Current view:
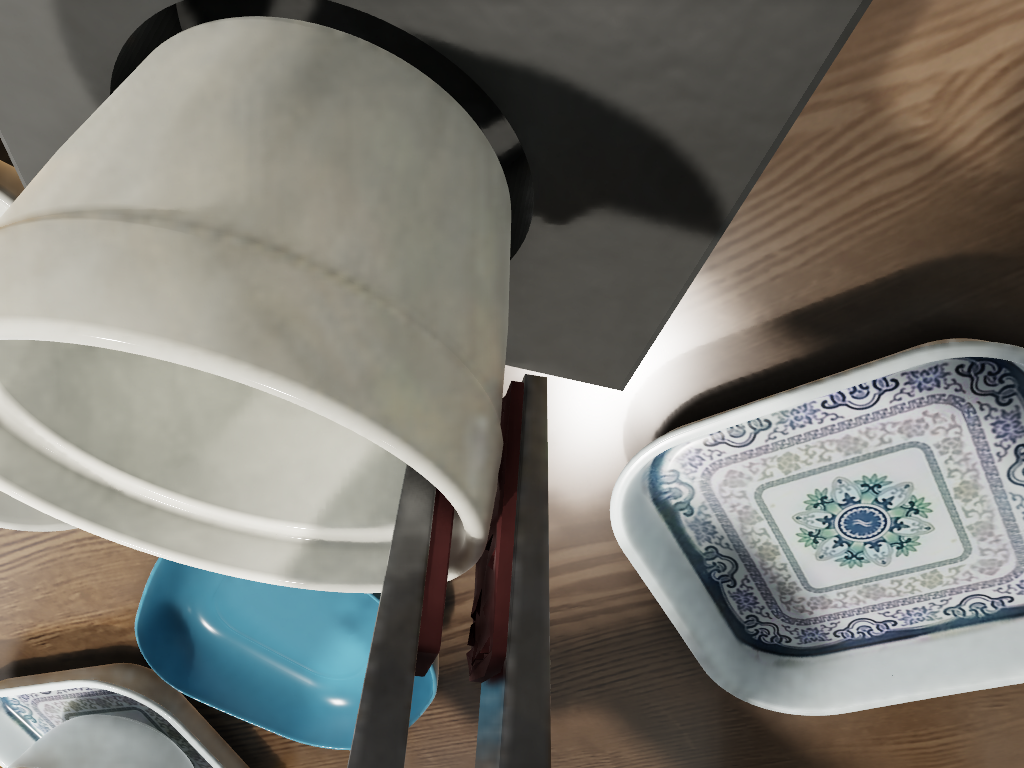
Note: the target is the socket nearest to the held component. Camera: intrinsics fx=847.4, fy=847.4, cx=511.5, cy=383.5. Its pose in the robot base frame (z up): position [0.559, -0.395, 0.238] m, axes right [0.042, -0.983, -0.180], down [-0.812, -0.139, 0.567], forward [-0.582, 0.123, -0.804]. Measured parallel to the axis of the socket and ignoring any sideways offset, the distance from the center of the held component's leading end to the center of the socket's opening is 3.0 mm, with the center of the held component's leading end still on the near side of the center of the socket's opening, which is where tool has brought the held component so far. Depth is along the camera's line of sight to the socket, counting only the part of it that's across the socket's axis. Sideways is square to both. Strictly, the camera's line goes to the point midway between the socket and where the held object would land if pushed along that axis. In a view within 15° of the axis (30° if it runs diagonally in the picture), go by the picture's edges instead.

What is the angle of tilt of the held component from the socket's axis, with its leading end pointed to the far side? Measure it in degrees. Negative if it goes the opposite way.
+1
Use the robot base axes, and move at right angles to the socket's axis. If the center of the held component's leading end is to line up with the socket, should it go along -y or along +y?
+y
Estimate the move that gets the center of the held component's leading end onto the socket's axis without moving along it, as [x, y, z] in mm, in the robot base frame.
[-3.5, 1.8, -1.5]
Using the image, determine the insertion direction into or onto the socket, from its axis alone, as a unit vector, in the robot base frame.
[0.42, 0.04, -0.91]
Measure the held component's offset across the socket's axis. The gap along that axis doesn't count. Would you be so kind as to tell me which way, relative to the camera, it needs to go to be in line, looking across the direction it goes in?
Away from the camera
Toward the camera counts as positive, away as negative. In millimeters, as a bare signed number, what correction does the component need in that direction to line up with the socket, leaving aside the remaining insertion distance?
-4
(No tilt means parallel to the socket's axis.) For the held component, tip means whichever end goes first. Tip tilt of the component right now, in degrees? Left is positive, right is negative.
-2°
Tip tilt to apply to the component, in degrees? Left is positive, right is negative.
+2°
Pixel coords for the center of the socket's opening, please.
(327,178)
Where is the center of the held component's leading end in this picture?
(327,177)
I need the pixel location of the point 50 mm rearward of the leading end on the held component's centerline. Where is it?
(239,404)
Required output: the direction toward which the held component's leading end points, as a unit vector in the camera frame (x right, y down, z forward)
[0.17, -0.84, 0.51]
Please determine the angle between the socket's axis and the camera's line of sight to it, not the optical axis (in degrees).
51°
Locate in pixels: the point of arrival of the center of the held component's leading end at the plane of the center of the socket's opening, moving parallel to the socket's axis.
(331,165)
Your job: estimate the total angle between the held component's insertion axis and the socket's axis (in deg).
2°
